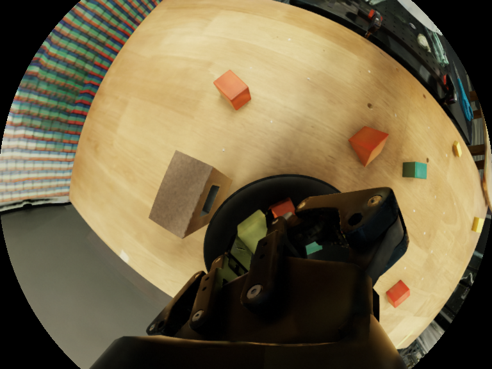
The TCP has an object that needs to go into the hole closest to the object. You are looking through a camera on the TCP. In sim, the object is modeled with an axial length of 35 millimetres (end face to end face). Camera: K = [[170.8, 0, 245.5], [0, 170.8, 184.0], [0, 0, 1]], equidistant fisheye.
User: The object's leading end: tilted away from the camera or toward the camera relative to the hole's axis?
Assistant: Toward
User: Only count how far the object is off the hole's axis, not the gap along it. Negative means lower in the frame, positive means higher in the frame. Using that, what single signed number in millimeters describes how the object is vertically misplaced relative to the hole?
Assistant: -1.5 mm
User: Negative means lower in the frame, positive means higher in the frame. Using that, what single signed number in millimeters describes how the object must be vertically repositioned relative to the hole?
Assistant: +1.5 mm
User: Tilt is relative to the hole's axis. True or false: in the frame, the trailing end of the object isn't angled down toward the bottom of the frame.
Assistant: False
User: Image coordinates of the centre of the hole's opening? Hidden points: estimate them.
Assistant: [210, 200]
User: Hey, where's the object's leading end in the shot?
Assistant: [248, 221]
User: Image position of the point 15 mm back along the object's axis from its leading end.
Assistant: [259, 233]
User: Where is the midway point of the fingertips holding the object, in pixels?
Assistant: [258, 231]
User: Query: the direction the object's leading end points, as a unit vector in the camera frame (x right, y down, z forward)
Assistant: [-0.64, -0.77, -0.08]
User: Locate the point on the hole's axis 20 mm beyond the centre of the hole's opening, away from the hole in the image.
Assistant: [230, 210]
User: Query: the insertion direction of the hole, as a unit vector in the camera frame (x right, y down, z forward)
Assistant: [-0.91, -0.41, 0.08]
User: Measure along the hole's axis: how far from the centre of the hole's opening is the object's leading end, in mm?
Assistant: 39.0 mm
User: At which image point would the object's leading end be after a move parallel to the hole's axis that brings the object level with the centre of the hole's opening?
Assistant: [209, 202]
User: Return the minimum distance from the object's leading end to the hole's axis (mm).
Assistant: 1.5 mm
